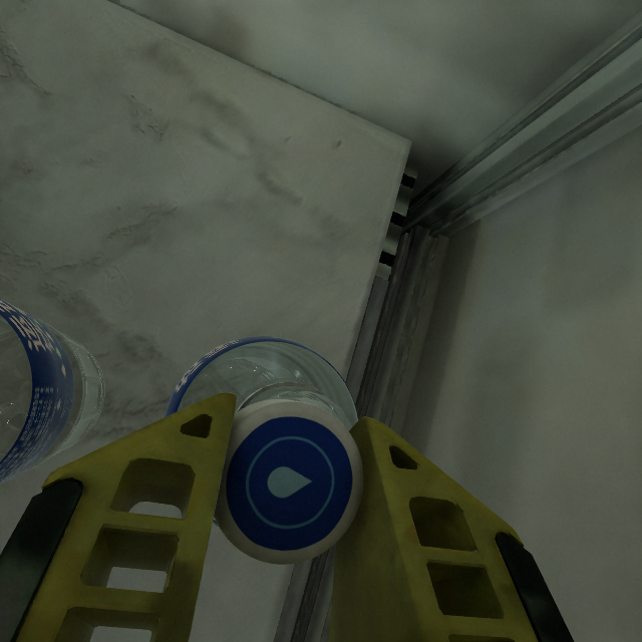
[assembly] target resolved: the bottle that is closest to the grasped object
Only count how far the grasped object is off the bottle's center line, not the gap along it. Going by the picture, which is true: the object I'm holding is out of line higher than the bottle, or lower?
lower
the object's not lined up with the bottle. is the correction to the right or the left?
to the right
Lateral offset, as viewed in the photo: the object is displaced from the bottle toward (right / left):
Left
